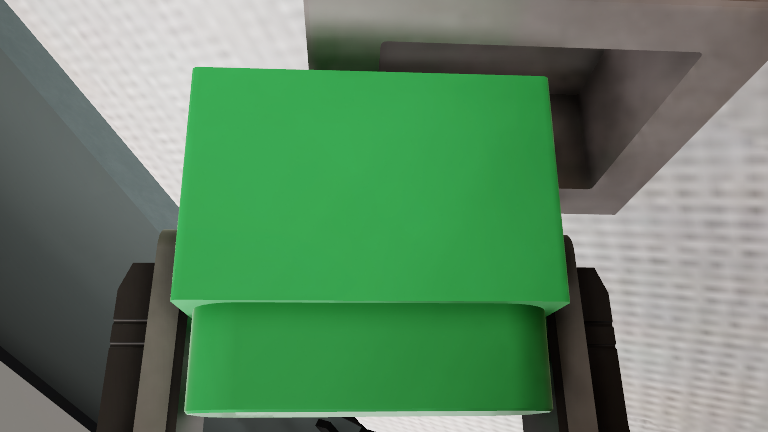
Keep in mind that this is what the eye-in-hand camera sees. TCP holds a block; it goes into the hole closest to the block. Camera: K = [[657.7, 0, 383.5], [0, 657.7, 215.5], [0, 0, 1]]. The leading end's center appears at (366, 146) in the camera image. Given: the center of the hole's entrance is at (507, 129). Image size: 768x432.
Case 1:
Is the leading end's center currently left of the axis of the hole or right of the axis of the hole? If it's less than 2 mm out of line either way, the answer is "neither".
Left
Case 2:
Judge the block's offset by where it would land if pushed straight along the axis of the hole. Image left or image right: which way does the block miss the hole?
Image left
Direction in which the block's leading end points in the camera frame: [-0.01, -0.95, 0.32]
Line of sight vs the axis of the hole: 60.4°
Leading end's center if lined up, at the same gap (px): (510, 164)
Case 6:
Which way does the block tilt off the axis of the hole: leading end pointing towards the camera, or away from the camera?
Towards
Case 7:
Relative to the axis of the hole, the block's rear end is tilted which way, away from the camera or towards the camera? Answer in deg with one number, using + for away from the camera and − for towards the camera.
4.2
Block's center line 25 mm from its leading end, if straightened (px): (365, 255)
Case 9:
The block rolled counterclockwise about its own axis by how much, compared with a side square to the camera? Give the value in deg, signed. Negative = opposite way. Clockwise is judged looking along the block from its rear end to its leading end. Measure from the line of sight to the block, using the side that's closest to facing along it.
-2.3
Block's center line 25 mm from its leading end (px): (366, 257)
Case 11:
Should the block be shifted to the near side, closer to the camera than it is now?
No
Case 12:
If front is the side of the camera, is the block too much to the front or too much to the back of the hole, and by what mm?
Too much to the front, 12 mm.
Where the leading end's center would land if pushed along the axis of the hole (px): (366, 110)
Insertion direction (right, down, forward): [0.00, -0.92, 0.39]
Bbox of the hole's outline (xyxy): [368, 41, 704, 189]
